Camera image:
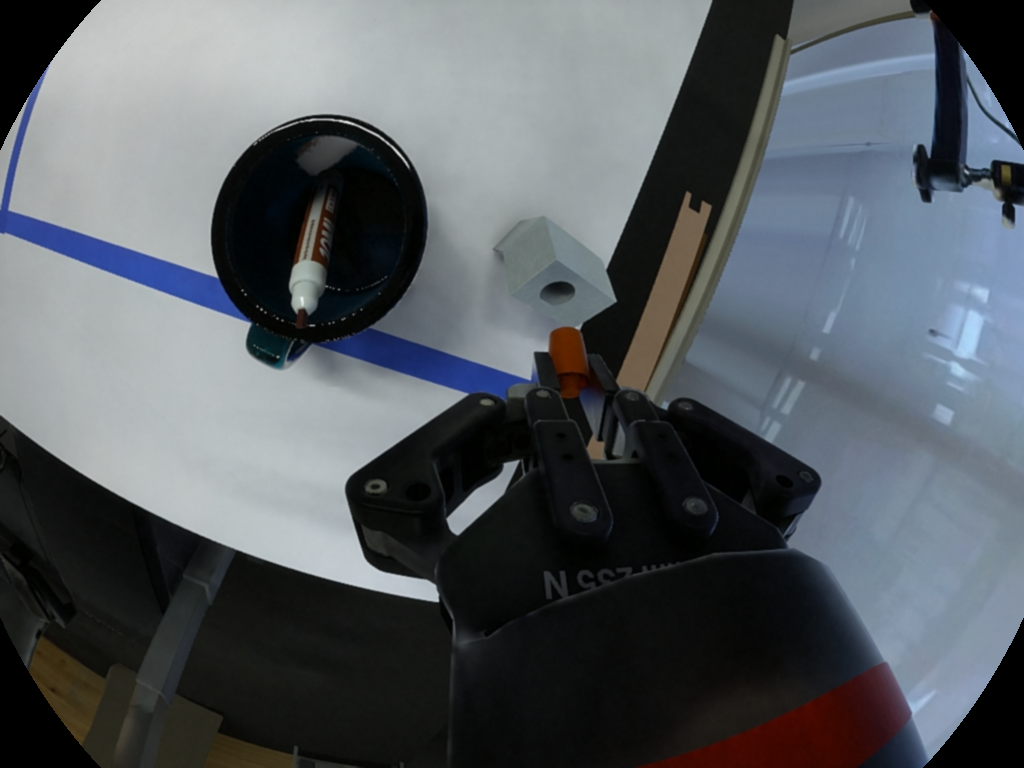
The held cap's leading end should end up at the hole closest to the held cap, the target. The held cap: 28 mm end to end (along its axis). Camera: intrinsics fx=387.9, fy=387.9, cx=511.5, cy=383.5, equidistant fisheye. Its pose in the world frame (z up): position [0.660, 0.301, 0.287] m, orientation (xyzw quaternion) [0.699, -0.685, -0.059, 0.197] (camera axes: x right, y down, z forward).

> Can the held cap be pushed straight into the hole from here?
Not yet. Tilt the held cap's tail end 6° right, pivoting on its leading end. Shift the held cap 1 mm right and 10 mm to the far side. Then slide it straight in.

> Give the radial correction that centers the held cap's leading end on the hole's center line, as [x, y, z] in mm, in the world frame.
[-6.6, -4.7, -5.6]

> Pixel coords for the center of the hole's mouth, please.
(557, 293)

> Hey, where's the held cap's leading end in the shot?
(565, 336)

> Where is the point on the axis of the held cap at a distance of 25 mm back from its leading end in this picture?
(569, 386)

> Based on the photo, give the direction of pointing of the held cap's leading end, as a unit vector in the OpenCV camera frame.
[0.00, -0.89, 0.45]

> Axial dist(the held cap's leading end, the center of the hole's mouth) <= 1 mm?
no

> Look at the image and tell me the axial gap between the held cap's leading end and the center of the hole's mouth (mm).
33 mm

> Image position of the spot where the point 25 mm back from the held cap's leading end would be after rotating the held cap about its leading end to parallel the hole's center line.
(575, 385)

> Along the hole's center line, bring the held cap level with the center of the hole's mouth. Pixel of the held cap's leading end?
(552, 281)
